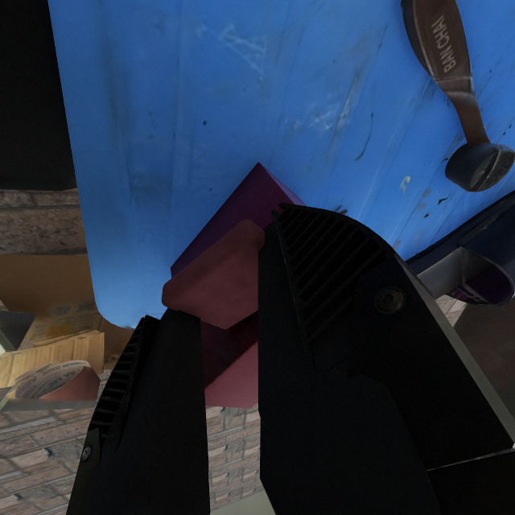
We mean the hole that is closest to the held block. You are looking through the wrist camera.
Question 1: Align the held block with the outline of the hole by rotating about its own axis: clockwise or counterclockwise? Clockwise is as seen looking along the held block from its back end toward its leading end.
Counterclockwise
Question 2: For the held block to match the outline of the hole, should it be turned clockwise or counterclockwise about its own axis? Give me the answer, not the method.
Counterclockwise
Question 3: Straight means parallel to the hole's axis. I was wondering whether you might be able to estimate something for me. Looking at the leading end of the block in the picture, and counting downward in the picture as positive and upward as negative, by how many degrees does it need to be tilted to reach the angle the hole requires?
-4°
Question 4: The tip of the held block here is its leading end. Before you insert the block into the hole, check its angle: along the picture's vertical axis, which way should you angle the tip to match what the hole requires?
Up
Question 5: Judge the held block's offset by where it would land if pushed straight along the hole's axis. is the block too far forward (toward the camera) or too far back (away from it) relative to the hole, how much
too far forward, 7.7 mm
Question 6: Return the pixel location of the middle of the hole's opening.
(264, 292)
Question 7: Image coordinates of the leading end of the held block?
(263, 298)
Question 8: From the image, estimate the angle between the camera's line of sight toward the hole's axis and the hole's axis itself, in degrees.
47 deg
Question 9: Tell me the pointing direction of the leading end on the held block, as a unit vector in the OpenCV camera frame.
[0.66, 0.44, 0.61]
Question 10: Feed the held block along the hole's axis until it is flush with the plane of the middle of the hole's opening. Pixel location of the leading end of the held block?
(272, 301)
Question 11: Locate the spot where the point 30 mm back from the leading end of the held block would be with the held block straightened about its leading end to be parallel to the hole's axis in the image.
(212, 276)
